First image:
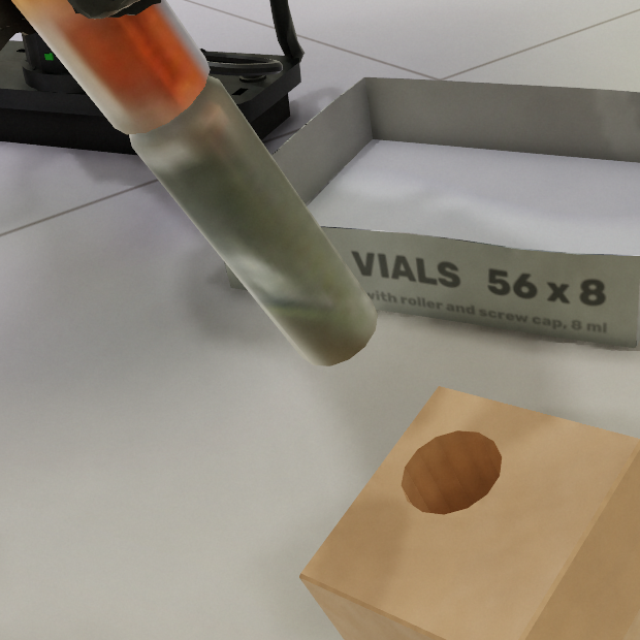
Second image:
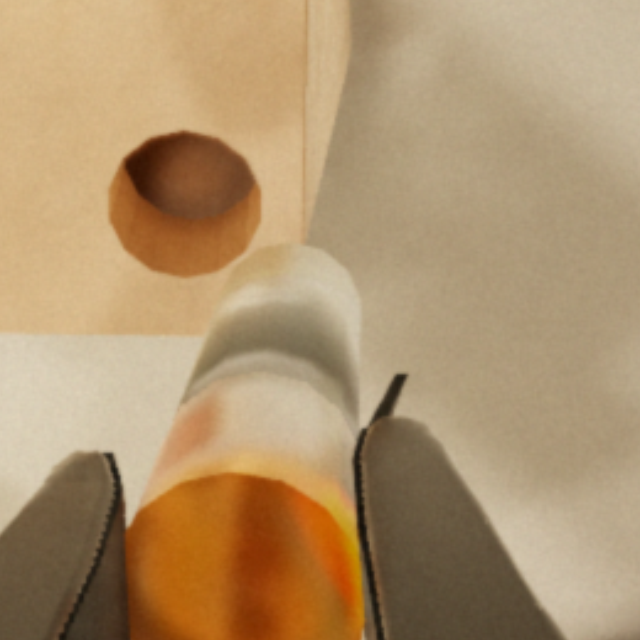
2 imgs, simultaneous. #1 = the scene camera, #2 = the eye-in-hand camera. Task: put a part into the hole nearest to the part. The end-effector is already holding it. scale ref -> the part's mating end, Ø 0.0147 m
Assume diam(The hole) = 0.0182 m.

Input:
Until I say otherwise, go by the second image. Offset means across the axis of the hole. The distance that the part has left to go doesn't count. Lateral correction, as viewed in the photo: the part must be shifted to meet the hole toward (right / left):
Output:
Left
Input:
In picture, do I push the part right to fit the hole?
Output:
No
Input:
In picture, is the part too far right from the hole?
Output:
Yes
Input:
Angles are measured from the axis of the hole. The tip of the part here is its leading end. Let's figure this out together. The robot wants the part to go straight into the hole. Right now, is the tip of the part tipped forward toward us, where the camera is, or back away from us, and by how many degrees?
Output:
Back away from us, 8.1 degrees.
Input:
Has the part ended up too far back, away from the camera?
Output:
Yes
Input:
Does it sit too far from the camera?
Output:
Yes.
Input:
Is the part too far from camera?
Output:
Yes
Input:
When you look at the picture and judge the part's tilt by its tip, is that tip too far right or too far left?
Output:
The tip is too far right.
